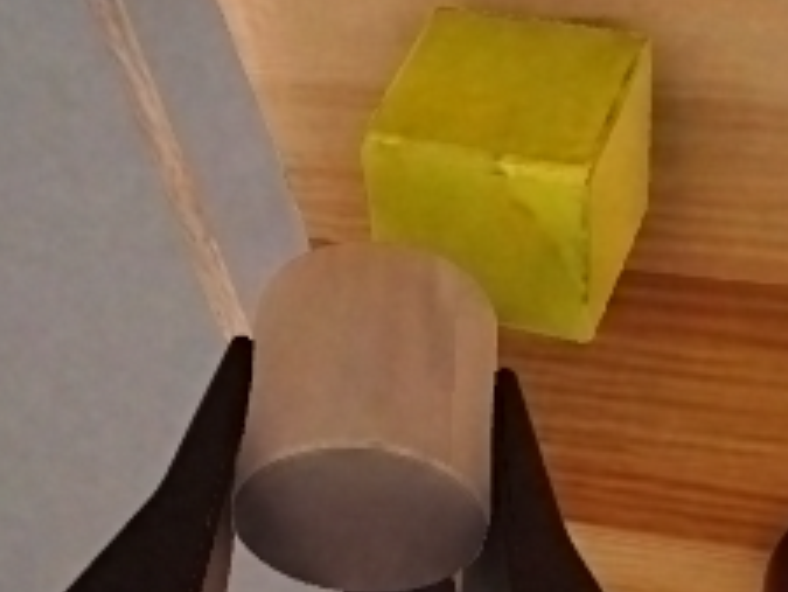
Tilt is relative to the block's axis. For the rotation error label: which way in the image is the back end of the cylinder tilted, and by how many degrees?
Right, 17°
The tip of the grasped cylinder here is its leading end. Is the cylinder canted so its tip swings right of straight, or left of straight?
Left
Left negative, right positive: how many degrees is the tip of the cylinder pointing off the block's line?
-17°
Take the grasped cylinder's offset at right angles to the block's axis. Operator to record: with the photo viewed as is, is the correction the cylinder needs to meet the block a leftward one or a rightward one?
Rightward
